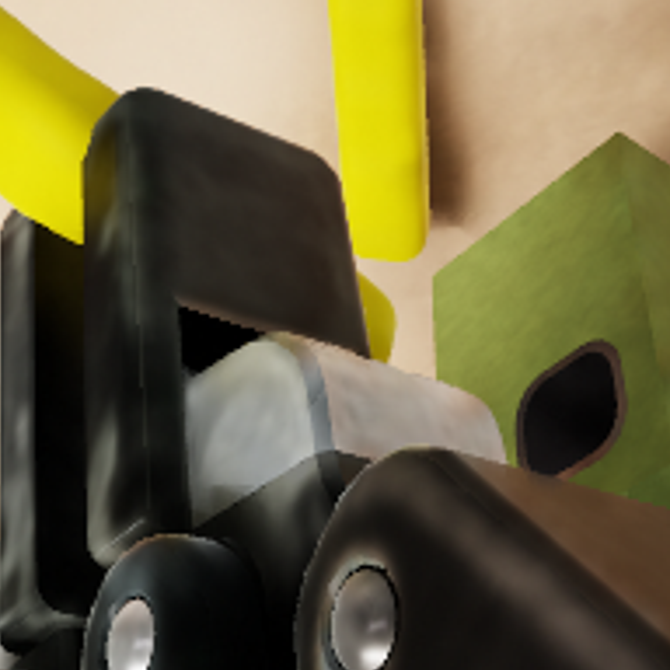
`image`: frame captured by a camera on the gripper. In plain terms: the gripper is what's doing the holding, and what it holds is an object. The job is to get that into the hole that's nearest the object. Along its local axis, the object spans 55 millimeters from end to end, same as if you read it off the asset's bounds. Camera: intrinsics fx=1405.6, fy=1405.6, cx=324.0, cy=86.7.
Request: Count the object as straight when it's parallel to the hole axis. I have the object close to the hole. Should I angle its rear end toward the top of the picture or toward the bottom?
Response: Bottom
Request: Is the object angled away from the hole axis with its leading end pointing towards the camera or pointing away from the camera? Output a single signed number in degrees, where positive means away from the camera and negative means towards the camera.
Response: -8
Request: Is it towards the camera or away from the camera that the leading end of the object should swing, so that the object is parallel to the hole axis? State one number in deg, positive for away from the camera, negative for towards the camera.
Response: 8
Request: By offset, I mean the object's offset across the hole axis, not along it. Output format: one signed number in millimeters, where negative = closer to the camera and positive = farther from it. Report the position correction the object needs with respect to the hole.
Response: 2.0
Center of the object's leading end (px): (369, 367)
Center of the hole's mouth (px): (568, 414)
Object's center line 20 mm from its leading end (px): (187, 236)
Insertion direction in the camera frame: [0.79, 0.48, 0.39]
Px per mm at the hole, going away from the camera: 6.6
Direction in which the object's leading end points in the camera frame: [0.77, 0.59, 0.24]
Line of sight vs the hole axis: 52 degrees
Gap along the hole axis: 22.8 mm
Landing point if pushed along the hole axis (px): (558, 466)
